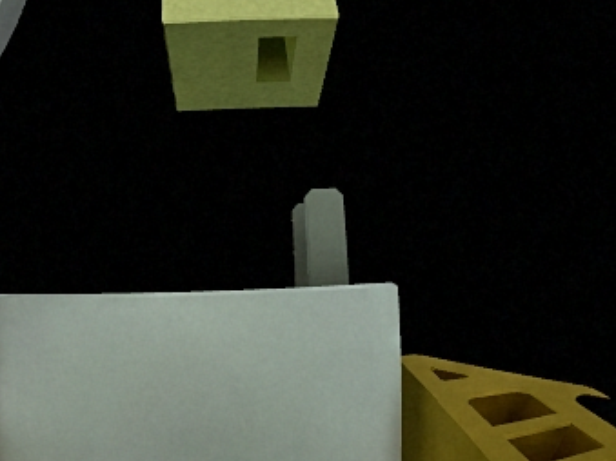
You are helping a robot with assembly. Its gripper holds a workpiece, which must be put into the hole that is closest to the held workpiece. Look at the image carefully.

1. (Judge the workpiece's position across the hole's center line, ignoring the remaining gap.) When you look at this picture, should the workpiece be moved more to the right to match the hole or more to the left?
left
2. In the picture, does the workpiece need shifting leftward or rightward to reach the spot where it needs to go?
It needs shifting leftward.
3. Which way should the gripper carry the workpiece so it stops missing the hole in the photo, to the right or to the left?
It should carry it to the left.
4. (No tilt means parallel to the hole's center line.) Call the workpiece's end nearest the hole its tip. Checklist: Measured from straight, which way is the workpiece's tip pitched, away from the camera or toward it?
The tip is pitched 12° toward the camera.
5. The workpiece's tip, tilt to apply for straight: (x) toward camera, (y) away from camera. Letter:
y
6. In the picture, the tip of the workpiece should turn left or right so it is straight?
left
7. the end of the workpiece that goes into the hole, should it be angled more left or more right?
left
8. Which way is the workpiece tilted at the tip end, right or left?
Right
